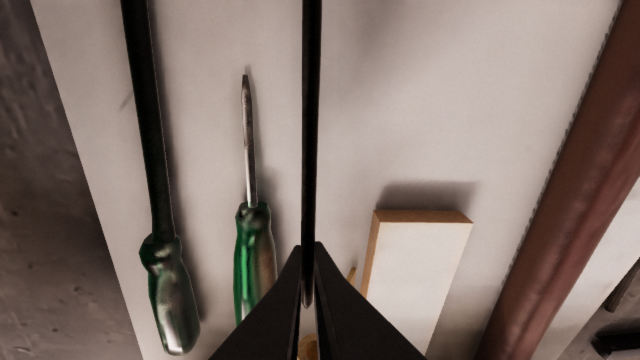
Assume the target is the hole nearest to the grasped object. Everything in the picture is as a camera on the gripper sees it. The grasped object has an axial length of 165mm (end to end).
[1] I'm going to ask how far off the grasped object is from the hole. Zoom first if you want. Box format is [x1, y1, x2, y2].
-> [240, 210, 390, 360]
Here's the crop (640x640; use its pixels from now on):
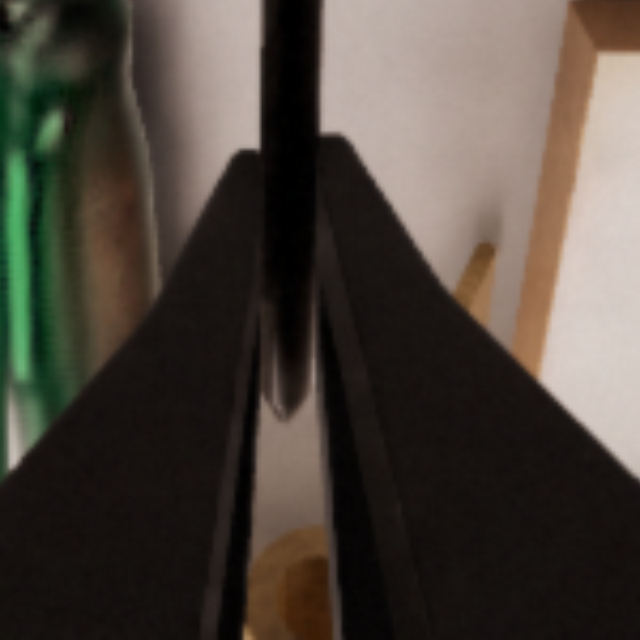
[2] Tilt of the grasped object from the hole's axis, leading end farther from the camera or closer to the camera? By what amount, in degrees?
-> closer, 5.6°
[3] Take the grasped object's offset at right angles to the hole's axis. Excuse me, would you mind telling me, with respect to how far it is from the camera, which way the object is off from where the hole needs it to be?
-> Too far from the camera
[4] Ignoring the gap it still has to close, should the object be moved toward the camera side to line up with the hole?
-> Yes
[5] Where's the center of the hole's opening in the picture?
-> (316, 597)
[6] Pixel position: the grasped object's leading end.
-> (285, 417)
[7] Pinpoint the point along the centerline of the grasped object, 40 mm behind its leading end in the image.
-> (290, 118)
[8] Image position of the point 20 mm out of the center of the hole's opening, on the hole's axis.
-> (321, 482)
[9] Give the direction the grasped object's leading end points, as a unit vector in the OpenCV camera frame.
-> [-0.03, 0.96, 0.29]
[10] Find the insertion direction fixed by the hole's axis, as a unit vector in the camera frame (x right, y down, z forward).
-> [-0.04, 0.92, 0.38]
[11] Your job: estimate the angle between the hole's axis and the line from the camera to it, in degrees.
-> 31.5°
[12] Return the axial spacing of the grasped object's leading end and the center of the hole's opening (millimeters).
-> 22 mm
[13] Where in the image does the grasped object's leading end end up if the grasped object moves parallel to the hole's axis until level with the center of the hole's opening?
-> (283, 540)
